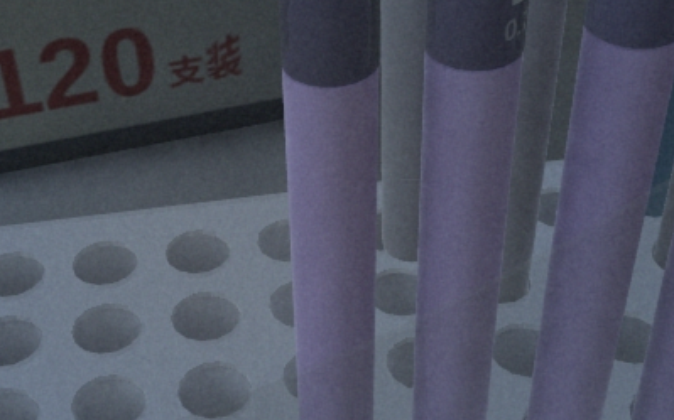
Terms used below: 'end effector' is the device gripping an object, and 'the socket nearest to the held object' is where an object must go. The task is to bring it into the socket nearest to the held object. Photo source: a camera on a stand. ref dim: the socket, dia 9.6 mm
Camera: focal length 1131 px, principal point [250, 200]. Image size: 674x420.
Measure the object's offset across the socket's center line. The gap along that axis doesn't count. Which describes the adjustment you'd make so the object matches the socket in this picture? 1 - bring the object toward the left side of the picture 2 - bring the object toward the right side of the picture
1
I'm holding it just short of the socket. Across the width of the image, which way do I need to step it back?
To the left.
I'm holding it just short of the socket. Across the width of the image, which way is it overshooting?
To the right.
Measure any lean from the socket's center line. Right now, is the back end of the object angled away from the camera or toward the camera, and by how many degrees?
Away from the camera, 9 degrees
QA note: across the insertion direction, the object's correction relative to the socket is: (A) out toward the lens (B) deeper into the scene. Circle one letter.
A
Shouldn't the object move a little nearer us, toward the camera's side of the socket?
Yes
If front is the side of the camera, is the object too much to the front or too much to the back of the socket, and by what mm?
Too much to the back, 0.6 mm.
